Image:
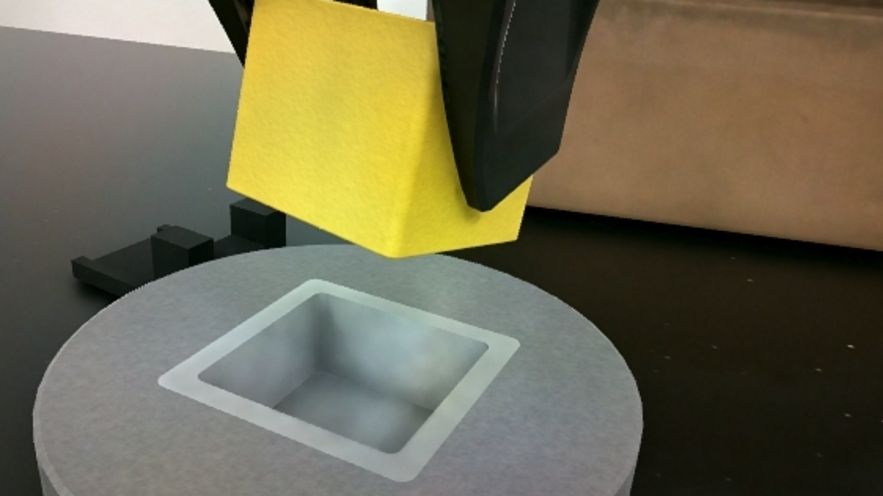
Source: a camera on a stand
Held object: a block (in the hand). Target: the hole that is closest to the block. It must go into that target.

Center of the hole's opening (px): (350, 360)
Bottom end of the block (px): (375, 214)
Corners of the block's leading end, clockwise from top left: (221, 186), (365, 182), (520, 240), (391, 260)
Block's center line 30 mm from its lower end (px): (414, 26)
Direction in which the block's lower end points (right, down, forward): [-0.21, 0.94, 0.25]
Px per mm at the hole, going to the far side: 3.2
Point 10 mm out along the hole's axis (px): (352, 309)
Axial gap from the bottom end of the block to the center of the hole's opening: 26 mm
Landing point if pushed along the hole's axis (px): (370, 350)
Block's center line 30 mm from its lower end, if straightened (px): (383, 24)
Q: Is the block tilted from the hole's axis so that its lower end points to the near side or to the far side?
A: Near side
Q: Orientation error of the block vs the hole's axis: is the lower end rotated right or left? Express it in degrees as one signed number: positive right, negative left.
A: -9
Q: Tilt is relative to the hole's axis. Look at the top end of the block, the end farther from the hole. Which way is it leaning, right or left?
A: Right
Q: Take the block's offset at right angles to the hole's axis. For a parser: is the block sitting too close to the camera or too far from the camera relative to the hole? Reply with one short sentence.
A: It is too far from the camera.
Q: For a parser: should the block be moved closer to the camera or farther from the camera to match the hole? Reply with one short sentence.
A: It should be moved closer to the camera.
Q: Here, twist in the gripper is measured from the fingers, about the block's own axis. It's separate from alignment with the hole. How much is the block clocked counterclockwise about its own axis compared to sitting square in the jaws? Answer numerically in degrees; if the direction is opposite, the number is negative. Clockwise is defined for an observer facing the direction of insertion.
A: -1
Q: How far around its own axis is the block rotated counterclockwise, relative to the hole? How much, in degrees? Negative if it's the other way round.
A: -12
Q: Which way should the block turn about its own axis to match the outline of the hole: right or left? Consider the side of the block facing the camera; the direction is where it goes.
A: Right
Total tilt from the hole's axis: 12°
